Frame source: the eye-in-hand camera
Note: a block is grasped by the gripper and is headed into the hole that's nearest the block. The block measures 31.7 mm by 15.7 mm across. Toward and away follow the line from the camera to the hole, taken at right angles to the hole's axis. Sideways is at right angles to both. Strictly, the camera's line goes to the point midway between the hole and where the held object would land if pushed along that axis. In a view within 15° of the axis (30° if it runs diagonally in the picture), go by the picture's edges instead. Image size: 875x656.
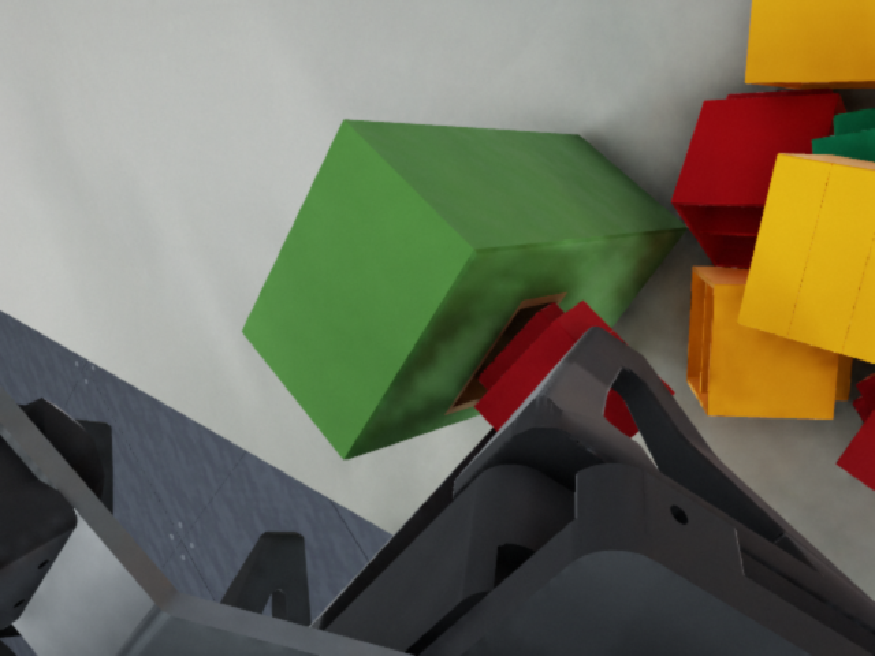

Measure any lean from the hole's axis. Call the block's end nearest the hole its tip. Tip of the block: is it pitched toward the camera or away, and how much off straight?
Toward, 14°
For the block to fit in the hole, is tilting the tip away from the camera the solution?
Yes
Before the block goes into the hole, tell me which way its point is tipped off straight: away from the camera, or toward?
Toward
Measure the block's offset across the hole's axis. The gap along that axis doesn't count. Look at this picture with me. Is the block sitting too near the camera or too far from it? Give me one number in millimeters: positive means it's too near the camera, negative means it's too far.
+11 mm
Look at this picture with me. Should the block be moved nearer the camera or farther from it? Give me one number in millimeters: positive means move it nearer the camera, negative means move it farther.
-11 mm
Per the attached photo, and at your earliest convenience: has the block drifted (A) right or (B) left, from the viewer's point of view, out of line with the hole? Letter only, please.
A
